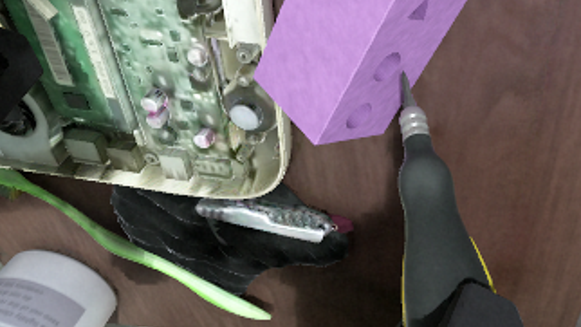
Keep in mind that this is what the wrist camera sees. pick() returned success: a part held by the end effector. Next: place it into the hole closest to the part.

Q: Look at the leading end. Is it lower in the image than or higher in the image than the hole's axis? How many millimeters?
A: higher, 2.5 mm

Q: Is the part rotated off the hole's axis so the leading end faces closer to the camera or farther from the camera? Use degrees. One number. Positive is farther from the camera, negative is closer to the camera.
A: 19

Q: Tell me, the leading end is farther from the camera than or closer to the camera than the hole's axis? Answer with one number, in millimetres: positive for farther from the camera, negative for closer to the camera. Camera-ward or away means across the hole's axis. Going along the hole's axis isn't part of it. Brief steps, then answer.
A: Leading end at (403, 71), hole at (387, 67)
Gap along the axis ≈ 4.6 mm
Pushed straight in, it lands at (393, 61)
Its miss has a component of 0.5 px farther from the camera
Scale that way ≈ 1.6 px/mm
Offset = 0.5 / 1.6 = 0.3 mm
Answer: 0.3

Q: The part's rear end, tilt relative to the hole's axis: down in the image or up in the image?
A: down

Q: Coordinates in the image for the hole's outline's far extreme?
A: (393, 73)

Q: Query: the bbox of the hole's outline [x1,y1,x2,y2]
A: [373, 52, 400, 81]

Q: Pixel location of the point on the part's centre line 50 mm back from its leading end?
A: (433, 221)

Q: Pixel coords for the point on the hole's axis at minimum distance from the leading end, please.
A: (397, 77)

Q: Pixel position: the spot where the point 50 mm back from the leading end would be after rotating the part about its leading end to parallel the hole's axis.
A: (521, 187)
